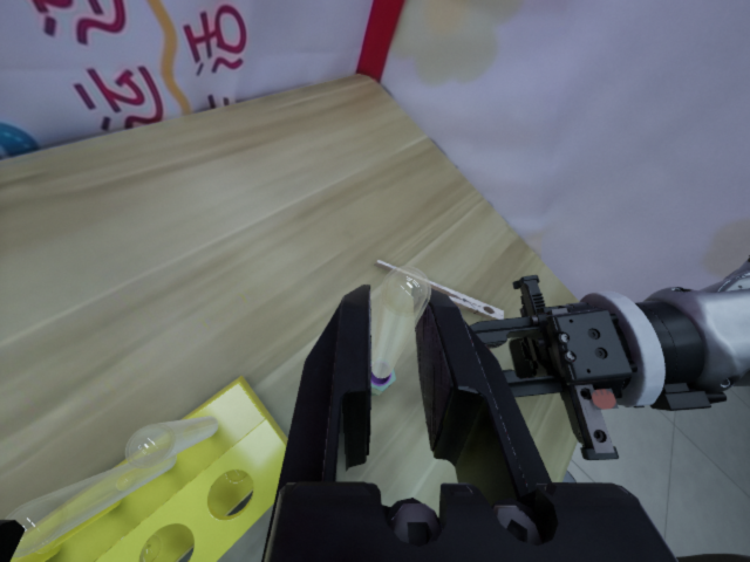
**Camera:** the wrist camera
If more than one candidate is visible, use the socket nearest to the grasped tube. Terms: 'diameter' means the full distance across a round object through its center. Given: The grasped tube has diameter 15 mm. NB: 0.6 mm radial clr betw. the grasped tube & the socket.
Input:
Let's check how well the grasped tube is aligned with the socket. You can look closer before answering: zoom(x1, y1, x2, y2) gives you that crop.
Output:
zoom(310, 300, 430, 420)
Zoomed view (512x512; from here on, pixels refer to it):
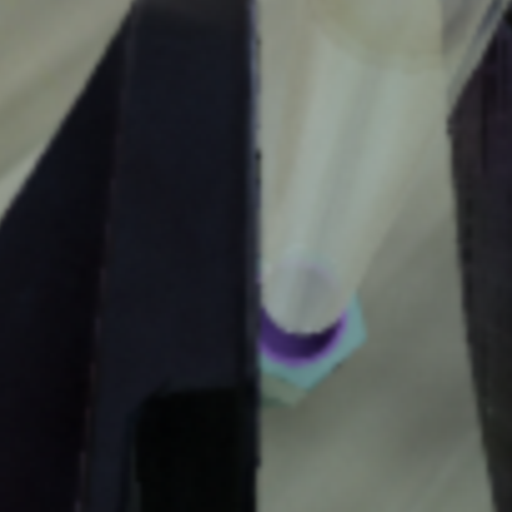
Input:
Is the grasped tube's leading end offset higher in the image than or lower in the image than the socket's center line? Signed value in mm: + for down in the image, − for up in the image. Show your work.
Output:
Leading end at (304, 288), socket at (295, 311)
Gap along the axis ≈ 18.1 mm
Pushed straight in, it lands at (298, 301)
Its miss has a component of 10.3 px up in the image
Scale that way ≈ 5.7 px/mm
Offset = 10.3 / 5.7 = 1.8 mm
=> -1.8
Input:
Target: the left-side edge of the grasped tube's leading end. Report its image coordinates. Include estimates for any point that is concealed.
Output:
(259, 288)
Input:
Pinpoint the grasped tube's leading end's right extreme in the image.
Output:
(348, 288)
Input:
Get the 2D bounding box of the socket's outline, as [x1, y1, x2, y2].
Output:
[250, 266, 340, 359]
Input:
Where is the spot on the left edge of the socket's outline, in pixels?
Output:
(250, 311)
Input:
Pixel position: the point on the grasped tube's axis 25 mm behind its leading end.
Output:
(312, 264)
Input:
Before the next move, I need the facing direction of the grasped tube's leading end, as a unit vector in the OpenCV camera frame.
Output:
[-0.03, 0.42, 0.91]
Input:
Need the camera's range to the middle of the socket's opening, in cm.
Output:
23.7 cm
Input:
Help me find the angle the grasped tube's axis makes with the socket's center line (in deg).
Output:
1
